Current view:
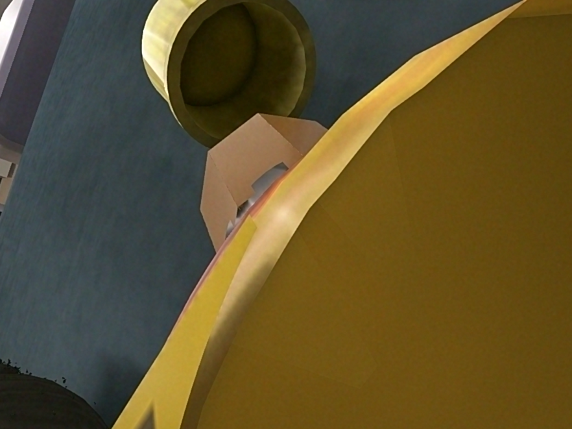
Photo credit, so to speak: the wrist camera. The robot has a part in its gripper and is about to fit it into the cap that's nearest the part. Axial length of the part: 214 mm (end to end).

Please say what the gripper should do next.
Tilt the part's rear end 10.0° right and 6.5° toward the bottom of the picture, pivoting on its leading end. Move the part 6.1 mm right and 11.5 mm toward the top of the picture. Then slide it straight in.
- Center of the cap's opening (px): [245, 77]
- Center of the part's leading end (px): [273, 187]
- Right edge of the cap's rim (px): [306, 68]
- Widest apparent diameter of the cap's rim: 143 px
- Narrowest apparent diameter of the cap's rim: 123 px
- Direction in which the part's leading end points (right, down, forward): [-0.26, -0.46, 0.85]
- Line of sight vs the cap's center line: 27.5°
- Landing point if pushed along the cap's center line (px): [221, 135]
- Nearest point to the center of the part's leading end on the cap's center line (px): [306, 118]
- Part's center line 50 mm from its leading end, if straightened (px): [487, 399]
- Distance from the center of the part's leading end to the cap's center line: 13.0 mm
